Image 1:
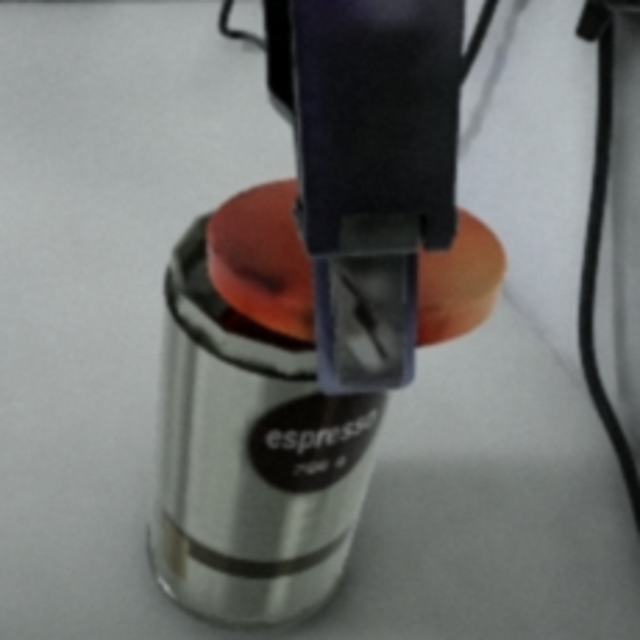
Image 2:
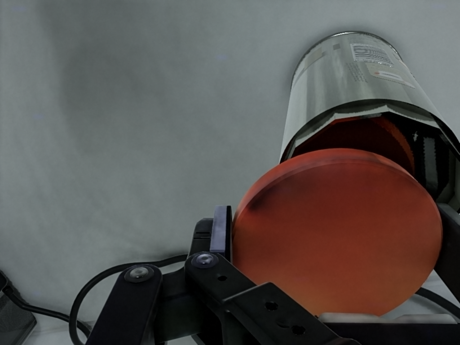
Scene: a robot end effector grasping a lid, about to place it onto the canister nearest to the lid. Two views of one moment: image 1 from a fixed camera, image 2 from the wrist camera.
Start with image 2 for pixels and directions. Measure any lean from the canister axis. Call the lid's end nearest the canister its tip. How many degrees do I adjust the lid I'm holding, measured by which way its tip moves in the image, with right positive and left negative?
11°
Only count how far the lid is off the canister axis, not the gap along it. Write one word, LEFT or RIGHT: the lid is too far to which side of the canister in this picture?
LEFT
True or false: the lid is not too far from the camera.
False
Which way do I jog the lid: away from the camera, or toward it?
toward
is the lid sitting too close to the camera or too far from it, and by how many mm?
too far from the camera, 9.7 mm
